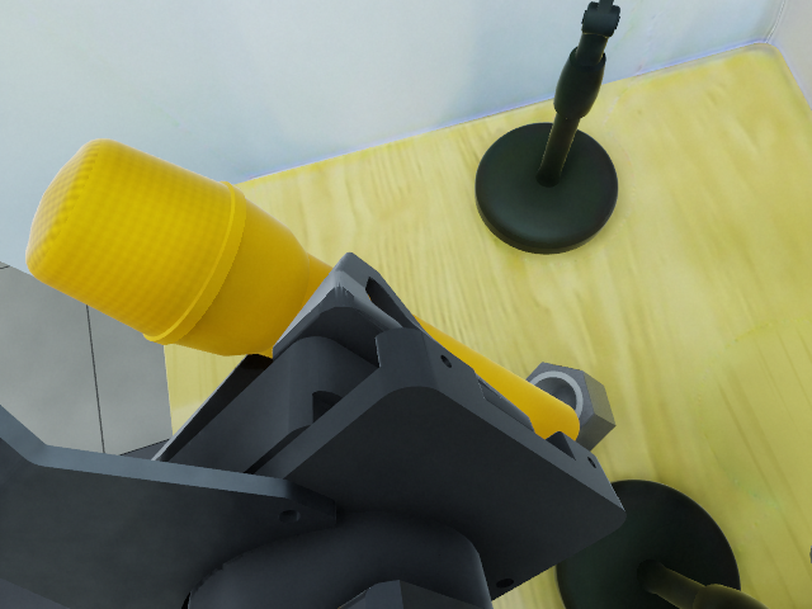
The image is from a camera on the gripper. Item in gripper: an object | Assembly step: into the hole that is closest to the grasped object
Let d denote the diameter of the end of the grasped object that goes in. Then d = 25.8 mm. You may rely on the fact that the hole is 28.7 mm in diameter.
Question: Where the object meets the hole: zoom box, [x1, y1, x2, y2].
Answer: [460, 340, 680, 560]
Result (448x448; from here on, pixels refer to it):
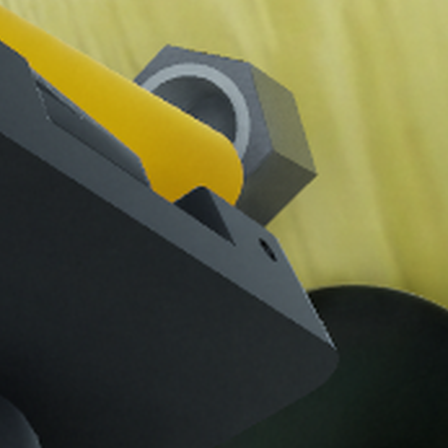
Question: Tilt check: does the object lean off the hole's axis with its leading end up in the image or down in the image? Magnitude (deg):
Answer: 0°
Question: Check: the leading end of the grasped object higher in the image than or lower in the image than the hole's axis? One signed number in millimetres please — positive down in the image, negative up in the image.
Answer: 10.4
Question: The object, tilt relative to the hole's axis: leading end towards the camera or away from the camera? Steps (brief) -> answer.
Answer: Leading end at [201, 178]
20 mm back along its center line: [160, 160]
If it were straight, that would be at [169, 164]
The difference has a component of 9.9 px away from the camera
At about 3.98 px/mm, that's 9.9 / 3.98 = 2.5 mm
Its back end leans asin(2.5 / 20) = 7° that way, so its leading end points towards the camera
So: towards
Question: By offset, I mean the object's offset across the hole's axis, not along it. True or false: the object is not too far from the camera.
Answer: True
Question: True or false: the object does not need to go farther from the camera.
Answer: False
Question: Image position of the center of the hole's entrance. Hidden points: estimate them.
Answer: [185, 126]
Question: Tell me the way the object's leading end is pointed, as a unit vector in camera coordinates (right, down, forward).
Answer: [0.68, 0.37, 0.64]
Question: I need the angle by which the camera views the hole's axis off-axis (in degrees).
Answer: 25°
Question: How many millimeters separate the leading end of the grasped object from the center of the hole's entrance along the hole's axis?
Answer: 15.5 mm
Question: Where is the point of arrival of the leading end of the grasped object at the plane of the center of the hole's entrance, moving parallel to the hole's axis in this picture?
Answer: [223, 188]
